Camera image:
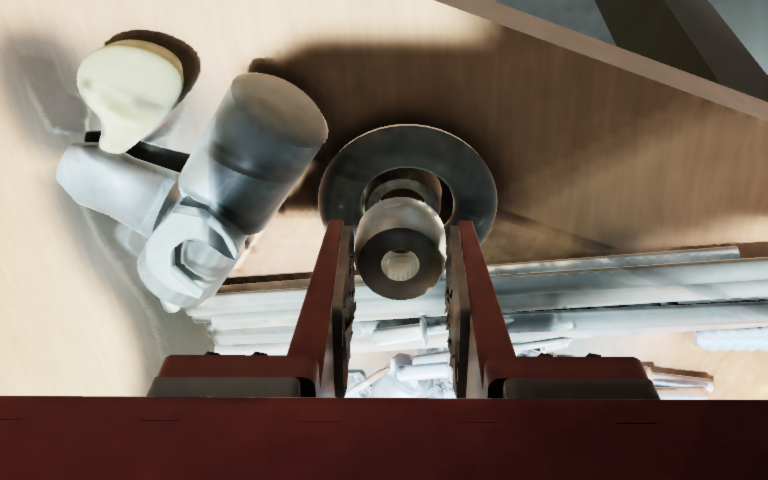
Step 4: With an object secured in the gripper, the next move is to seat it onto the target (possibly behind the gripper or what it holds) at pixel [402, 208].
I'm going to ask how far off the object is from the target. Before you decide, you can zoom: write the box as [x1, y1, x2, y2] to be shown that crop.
[290, 90, 510, 310]
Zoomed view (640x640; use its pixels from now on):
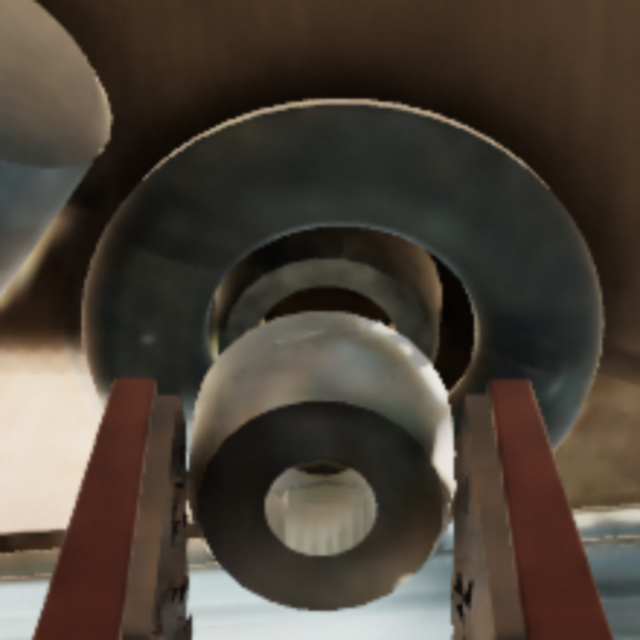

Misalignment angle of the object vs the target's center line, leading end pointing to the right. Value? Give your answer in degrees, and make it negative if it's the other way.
0

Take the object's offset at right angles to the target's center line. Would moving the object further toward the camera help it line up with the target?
No

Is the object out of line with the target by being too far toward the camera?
Yes

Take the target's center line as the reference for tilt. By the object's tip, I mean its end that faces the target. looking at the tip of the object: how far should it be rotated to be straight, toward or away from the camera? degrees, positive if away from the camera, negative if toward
-7°

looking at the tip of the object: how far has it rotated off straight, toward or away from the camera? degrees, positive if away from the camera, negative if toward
+7°

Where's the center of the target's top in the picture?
x=326, y=345

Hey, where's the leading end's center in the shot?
x=322, y=426

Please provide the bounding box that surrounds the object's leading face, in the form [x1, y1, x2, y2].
[194, 310, 451, 536]

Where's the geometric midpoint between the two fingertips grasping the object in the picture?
x=320, y=507

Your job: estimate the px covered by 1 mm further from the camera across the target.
8.4

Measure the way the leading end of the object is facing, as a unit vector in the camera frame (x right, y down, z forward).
[0.03, -0.49, 0.87]

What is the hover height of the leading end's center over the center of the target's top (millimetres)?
25.6 mm

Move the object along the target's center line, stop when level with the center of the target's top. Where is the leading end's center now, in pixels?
x=326, y=268
